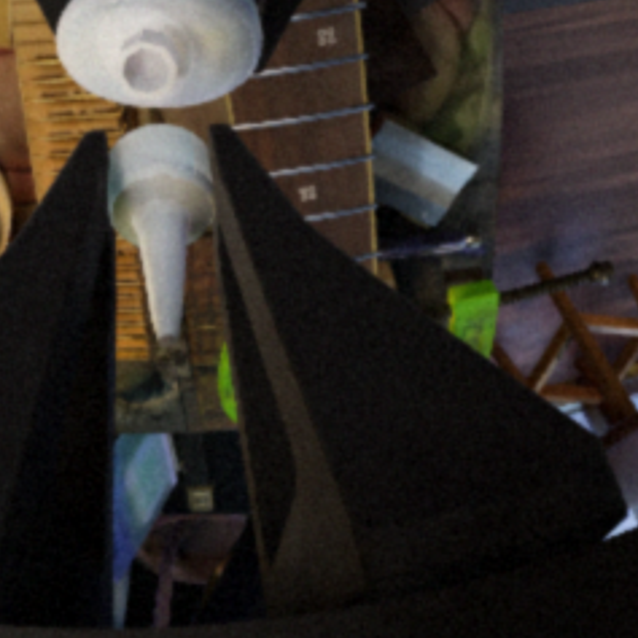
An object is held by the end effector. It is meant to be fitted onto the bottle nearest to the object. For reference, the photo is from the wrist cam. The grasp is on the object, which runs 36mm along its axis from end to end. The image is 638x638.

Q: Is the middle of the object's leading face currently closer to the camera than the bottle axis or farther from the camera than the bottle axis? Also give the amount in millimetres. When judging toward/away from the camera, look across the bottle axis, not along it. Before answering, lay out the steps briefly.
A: Leading end at (159, 167), bottle at (146, 71)
Gap along the axis ≈ 31.4 mm
Pushed straight on, it lands at (172, 91)
Its miss has a component of 14.3 px farther from the camera
Scale that way ≈ 4.74 px/mm
Offset = 14.3 / 4.74 = 3.0 mm
Final answer: 3.0 mm farther

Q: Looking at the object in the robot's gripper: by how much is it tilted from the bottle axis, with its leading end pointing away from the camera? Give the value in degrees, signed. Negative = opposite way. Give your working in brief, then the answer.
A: If it were straight, the object would be seen about 29° from end-on
It's seen about 37° from end-on
Its back end leans 37 - 29 = 8° farther from the camera, so its leading end points closer to the camera
Final answer: -8

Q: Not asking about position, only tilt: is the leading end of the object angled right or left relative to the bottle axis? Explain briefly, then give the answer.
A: Leading end at (159, 167)
30 mm back along its center line: (166, 308)
If it were straight, that would be at (140, 282)
The difference has a component of 31.7 px right
At about 8.22 px/mm, that's 31.7 / 8.22 = 3.9 mm
Its back end leans asin(3.9 / 30) = 7° that way, so its leading end points left
Final answer: left
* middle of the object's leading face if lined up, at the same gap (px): (126, 142)
